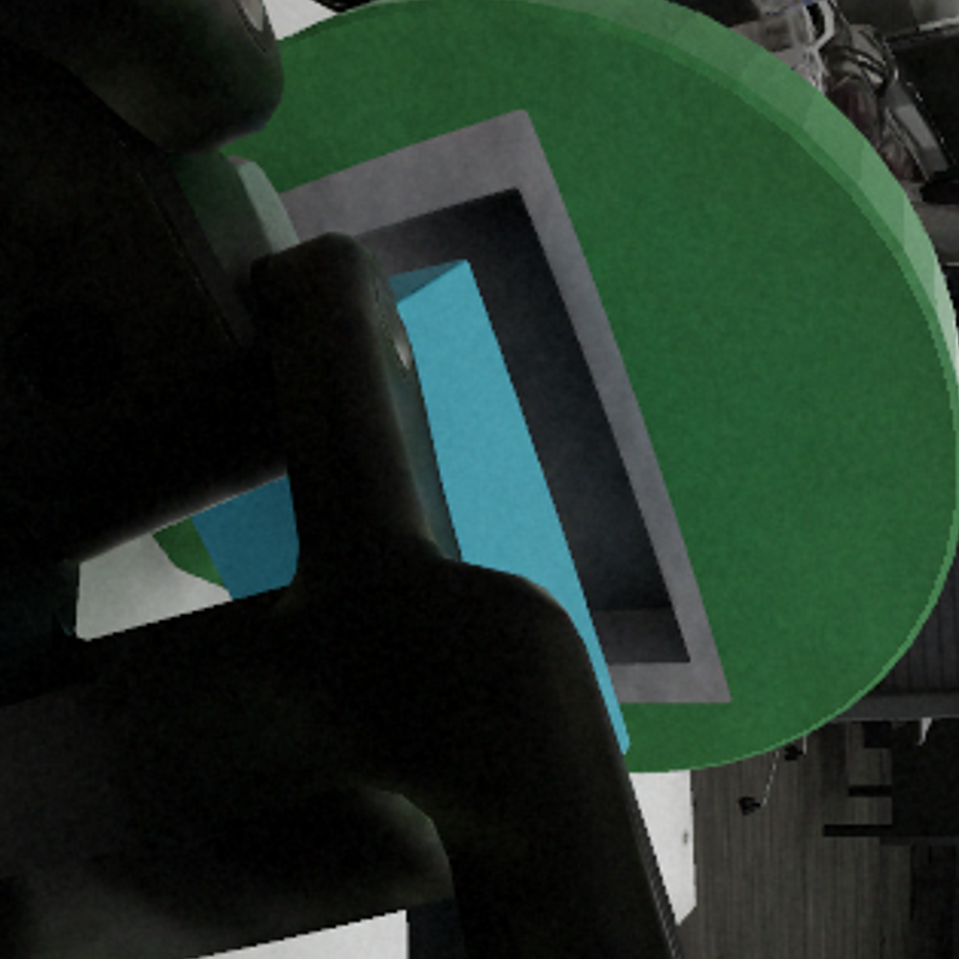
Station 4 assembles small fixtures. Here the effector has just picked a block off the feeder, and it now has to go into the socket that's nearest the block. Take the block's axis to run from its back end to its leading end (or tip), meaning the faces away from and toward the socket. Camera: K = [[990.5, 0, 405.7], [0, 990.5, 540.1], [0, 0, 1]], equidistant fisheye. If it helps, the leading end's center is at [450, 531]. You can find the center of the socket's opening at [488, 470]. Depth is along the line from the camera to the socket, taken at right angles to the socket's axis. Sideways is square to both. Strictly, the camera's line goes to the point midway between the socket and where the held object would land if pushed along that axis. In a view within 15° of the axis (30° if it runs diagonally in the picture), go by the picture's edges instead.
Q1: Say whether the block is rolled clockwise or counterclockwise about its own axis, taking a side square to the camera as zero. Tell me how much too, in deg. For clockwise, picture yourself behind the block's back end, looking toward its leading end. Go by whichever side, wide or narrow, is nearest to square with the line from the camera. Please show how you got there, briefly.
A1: Across its leading end, its midline runs from [352, 285] to [528, 732]
Square to the camera, that would run from [267, 349] to [632, 715]
So it's rolled about 33° clockwise
Final answer: Clockwise, 33°
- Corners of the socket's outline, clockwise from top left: [262, 265], [517, 186], [691, 663], [465, 666]
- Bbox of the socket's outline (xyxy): [262, 186, 691, 666]
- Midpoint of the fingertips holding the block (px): [408, 579]
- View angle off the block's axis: 48°
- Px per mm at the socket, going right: 7.7
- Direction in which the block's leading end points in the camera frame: [0.55, -0.53, 0.64]
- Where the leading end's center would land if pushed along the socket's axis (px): [489, 471]
